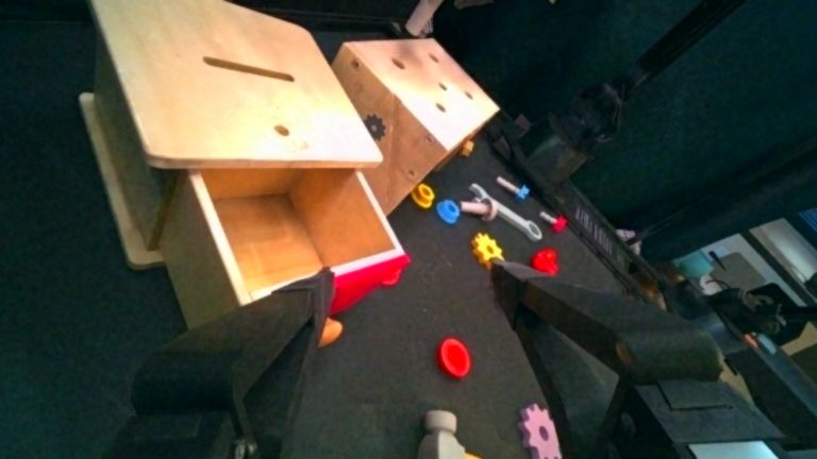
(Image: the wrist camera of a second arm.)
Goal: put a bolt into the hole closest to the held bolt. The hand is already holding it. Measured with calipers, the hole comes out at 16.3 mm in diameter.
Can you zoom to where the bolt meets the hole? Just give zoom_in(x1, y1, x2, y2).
zoom_in(350, 0, 460, 110)
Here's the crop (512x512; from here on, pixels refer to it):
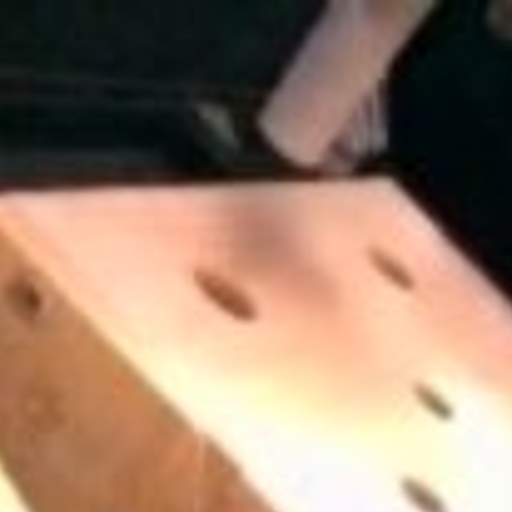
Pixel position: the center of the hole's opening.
(224, 292)
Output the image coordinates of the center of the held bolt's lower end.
(285, 143)
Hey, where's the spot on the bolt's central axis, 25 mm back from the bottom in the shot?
(363, 27)
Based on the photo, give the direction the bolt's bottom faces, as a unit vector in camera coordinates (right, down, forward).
[-0.58, 0.53, 0.62]
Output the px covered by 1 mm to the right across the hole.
5.1
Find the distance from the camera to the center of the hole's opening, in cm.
37.4 cm
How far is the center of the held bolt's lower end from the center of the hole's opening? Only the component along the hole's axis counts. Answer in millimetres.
28.3 mm
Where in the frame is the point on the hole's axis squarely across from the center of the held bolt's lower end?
(305, 173)
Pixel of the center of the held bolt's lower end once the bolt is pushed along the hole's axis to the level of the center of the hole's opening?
(205, 263)
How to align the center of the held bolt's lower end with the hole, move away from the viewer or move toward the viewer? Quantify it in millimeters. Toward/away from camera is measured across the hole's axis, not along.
Hard to tell from this view: probably between 12.0 mm toward and 1.0 mm away. A closer look or another angle would help.
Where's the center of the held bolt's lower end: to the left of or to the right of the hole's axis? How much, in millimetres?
Left, 6.3 mm
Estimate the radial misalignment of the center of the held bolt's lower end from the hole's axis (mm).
9.1 mm
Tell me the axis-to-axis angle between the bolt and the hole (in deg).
1°
